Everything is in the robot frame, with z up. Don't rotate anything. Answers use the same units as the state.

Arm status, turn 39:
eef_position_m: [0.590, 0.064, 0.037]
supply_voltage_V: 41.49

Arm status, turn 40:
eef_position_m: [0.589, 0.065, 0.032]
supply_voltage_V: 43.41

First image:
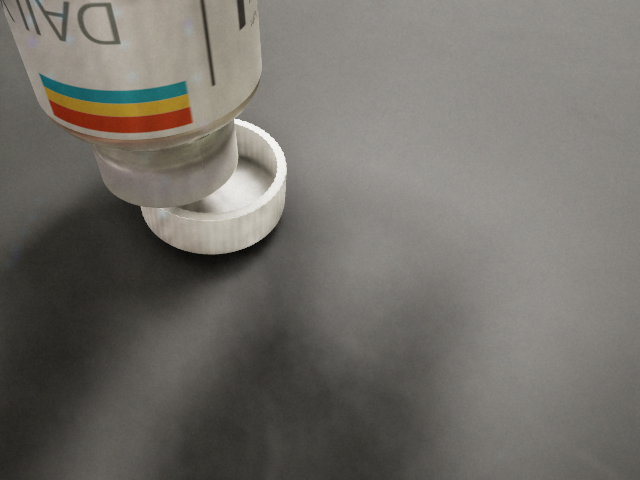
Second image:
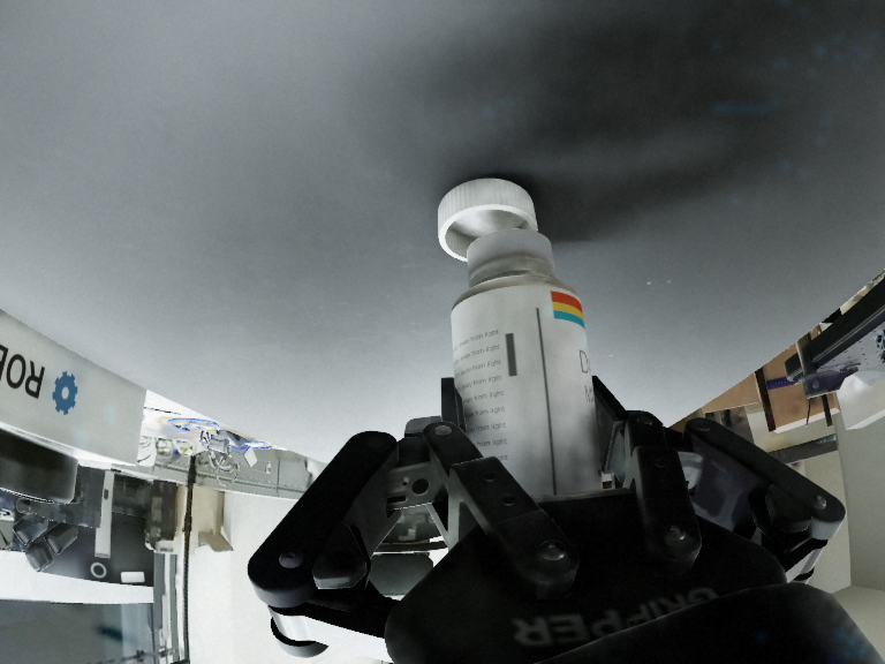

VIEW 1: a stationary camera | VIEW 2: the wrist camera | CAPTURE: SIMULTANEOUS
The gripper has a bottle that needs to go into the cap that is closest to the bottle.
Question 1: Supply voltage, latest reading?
43.41 V
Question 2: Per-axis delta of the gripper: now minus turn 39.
[-0.001, 0.001, -0.005]
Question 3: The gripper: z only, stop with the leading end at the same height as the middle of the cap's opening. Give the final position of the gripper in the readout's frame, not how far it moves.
[0.589, 0.065, 0.029]
